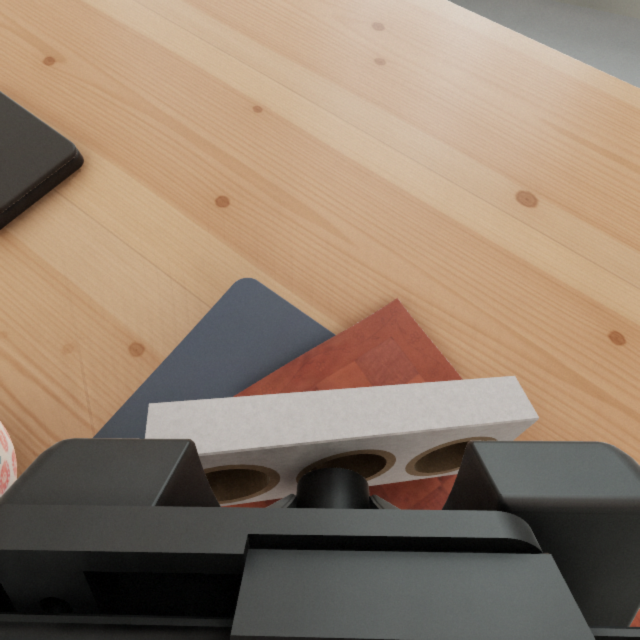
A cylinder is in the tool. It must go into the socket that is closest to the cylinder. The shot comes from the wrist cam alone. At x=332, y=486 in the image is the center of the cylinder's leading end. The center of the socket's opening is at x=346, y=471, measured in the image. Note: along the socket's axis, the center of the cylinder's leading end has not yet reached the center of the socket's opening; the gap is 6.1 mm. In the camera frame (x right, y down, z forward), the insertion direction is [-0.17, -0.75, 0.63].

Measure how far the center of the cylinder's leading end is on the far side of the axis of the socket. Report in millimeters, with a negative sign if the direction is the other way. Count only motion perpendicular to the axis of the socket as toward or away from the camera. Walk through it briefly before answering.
Leading end at x=332, y=486, socket at x=346, y=471
Gap along the axis ≈ 6.1 mm
Pushed straight in, it lands at x=329, y=471
Its miss has a component of 2.9 px toward the camera
Scale that way ≈ 0.81 px/mm
Offset = 2.9 / 0.81 = 3.6 mm
Answer: -3.6
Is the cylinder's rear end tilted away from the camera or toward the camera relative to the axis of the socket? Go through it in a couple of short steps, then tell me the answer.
Leading end at x=332, y=486
10 mm back along its center line: x=332, y=511
If it were straight, that would be at x=337, y=513
The difference has a component of 1.5 px toward the camera
At about 0.67 px/mm, that's 1.5 / 0.67 = 2.2 mm
Its rear end leans asin(2.2 / 10) = 13° that way, so its leading end points away from the camera
Answer: toward
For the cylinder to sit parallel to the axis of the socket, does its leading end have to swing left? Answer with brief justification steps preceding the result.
Leading end at x=332, y=486
10 mm back along its center line: x=332, y=511
If it were straight, that would be at x=337, y=513
The difference has a component of 4.4 px left
At about 2.61 px/mm, that's 4.4 / 2.61 = 1.7 mm
Its rear end leans asin(1.7 / 10) = 10° that way, so its leading end points right
Answer: yes
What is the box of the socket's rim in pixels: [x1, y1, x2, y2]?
[305, 453, 386, 486]
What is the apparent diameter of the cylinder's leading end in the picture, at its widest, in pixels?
71 px
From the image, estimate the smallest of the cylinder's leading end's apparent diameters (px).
38 px
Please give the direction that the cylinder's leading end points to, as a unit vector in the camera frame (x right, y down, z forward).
[0.02, -0.61, 0.79]
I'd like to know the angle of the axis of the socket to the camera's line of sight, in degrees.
72°
